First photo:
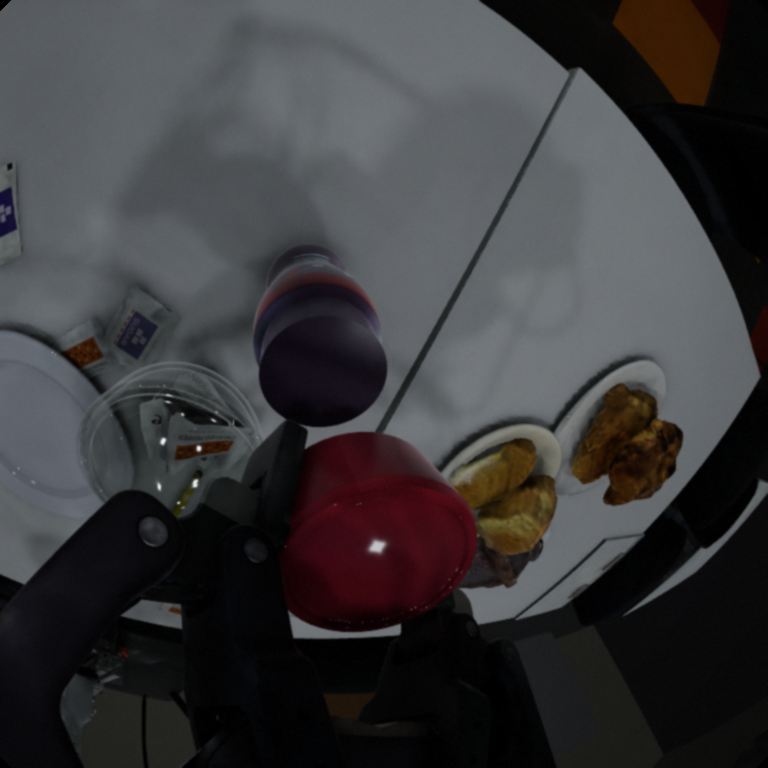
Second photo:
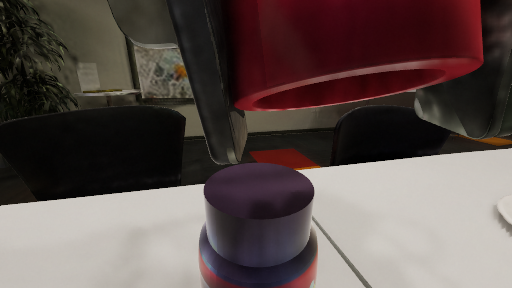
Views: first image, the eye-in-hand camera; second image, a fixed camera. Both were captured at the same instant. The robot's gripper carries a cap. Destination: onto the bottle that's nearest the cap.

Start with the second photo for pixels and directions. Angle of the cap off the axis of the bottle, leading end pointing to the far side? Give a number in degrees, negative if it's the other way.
-13

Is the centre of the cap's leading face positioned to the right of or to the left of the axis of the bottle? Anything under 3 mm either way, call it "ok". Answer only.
right

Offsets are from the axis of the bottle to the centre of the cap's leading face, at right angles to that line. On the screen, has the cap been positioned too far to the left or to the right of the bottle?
It has been positioned too far to the right.

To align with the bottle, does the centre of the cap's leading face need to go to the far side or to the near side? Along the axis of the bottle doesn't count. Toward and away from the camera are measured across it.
far side

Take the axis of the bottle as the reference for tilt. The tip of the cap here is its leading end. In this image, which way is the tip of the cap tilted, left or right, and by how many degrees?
Right, 9 degrees

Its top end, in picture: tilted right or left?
left
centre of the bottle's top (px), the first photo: x=324, y=376
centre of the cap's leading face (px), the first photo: x=355, y=509
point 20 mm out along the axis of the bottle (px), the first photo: x=331, y=413
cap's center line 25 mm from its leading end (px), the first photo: x=379, y=566
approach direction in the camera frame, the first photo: [-0.23, -0.53, 0.82]
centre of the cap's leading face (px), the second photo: x=334, y=96
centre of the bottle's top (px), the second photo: x=259, y=184
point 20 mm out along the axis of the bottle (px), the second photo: x=259, y=134
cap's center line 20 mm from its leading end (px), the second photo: x=327, y=15
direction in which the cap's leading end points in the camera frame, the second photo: [0.11, 0.99, 0.06]
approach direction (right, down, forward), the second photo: [-0.01, 0.95, 0.31]
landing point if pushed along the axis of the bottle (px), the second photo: x=320, y=212
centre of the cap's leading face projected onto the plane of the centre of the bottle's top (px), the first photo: x=338, y=434

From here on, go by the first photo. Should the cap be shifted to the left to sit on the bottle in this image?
Yes

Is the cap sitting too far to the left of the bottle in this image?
No

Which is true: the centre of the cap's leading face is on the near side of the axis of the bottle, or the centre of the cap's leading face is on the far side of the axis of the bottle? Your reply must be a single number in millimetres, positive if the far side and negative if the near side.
25.3

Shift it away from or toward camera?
Toward
